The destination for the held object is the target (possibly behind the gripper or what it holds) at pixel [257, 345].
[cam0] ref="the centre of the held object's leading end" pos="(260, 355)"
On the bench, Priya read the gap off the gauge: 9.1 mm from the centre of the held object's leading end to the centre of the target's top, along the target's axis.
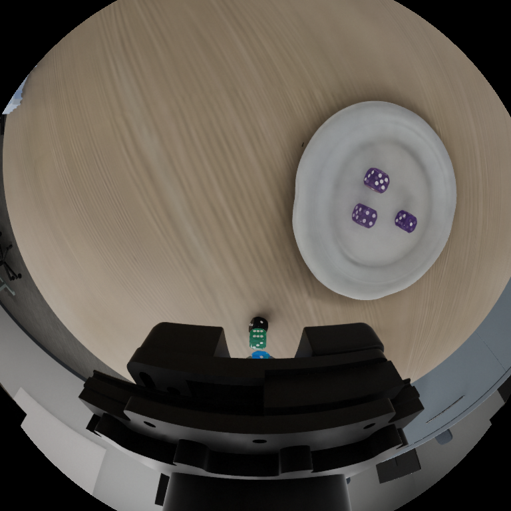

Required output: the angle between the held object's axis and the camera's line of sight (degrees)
50.2

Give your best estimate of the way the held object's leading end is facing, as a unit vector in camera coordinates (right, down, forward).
[0.02, -0.37, 0.93]

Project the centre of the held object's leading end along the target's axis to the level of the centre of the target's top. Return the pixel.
(260, 347)

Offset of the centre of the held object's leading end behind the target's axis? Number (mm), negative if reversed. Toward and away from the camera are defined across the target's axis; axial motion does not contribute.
2.6

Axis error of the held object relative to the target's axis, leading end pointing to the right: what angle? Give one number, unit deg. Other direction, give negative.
0.0

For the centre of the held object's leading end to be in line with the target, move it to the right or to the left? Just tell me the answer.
left
